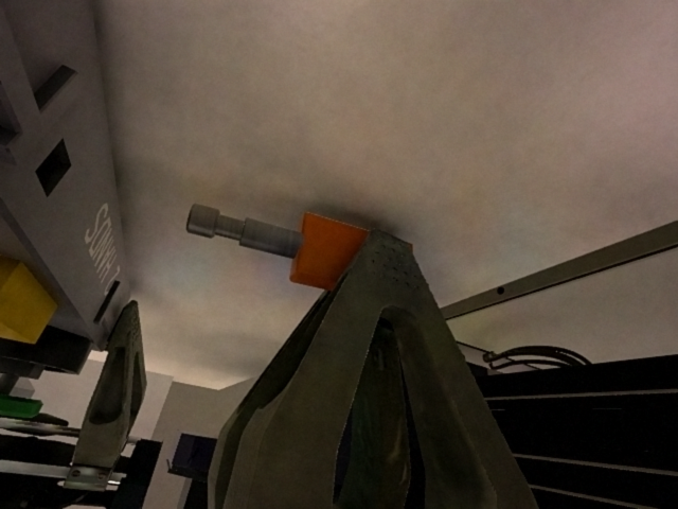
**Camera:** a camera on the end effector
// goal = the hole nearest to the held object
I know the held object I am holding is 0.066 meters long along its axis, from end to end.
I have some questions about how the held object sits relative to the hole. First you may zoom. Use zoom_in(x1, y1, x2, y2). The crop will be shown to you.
zoom_in(30, 0, 370, 340)
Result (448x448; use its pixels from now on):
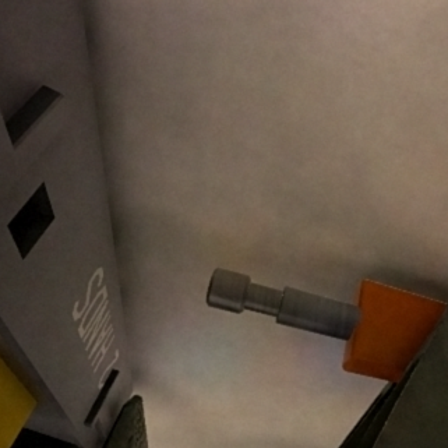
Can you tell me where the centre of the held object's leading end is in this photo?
(211, 285)
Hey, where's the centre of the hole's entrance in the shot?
(32, 221)
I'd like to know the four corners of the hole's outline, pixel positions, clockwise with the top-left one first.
(43, 180), (54, 217), (23, 260), (6, 225)
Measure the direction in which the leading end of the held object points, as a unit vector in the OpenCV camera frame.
[-0.92, -0.24, -0.32]
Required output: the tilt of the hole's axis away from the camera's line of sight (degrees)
68°
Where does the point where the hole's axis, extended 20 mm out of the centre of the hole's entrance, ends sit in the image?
(169, 270)
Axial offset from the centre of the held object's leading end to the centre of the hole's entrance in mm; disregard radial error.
26 mm
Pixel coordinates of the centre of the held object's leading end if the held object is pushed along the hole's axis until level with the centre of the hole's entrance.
(51, 228)
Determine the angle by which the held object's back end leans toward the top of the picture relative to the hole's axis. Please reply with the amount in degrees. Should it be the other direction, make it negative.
6
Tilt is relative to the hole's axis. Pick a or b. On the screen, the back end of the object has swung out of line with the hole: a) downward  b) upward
b
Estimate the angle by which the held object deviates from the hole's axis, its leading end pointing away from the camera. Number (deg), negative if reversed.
2
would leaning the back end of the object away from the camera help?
yes
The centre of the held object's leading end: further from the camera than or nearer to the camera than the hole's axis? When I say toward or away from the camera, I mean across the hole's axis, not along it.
Further
